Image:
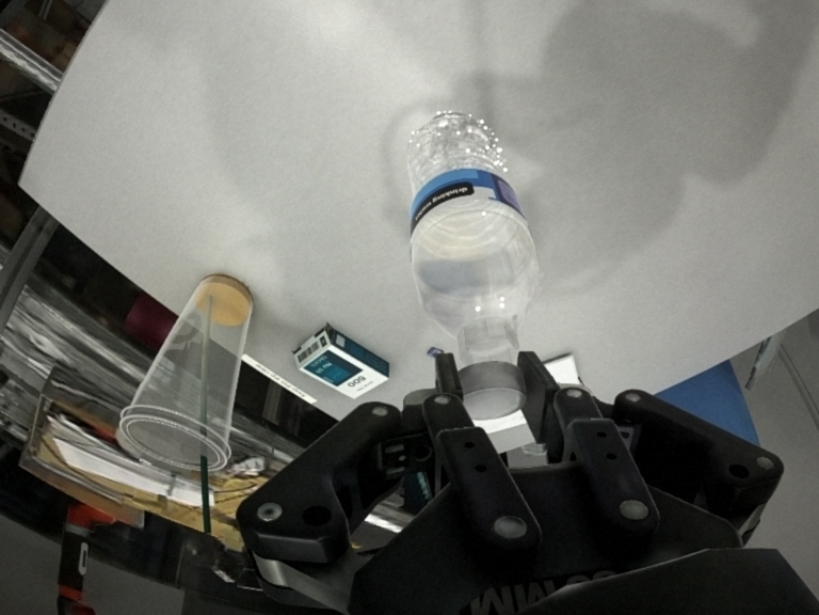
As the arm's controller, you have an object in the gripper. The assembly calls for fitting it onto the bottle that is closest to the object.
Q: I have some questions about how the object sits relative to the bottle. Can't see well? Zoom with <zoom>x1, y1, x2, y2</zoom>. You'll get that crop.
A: <zoom>420, 320, 530, 430</zoom>
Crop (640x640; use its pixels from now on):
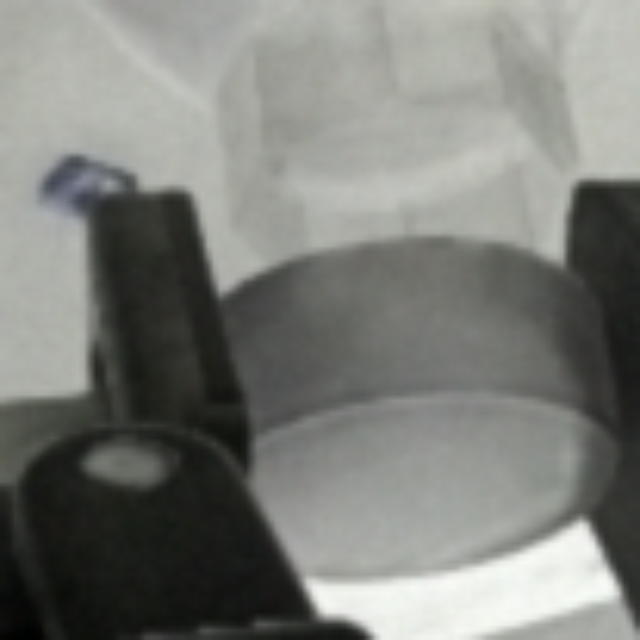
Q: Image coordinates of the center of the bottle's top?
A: (406, 199)
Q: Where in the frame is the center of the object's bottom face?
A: (386, 341)
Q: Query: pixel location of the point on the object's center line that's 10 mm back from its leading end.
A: (403, 473)
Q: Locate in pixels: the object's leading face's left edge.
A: (173, 371)
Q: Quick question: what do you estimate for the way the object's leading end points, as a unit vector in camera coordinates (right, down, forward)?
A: [-0.01, -0.78, 0.62]
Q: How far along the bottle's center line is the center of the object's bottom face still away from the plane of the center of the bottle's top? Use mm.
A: 7 mm
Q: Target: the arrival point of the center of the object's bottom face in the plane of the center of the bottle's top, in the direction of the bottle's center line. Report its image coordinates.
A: (375, 260)
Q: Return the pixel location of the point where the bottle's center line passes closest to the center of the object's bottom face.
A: (419, 282)
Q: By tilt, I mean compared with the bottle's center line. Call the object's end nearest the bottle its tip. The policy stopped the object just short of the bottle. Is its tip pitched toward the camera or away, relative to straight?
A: Its tip is pitched toward the camera.
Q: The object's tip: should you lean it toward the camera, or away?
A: away
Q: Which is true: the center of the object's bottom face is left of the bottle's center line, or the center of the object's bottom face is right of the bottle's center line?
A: Left
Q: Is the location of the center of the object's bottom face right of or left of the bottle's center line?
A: Left
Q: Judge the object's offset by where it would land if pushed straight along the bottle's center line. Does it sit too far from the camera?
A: Yes.
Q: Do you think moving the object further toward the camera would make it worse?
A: No
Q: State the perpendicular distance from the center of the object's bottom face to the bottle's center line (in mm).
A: 7
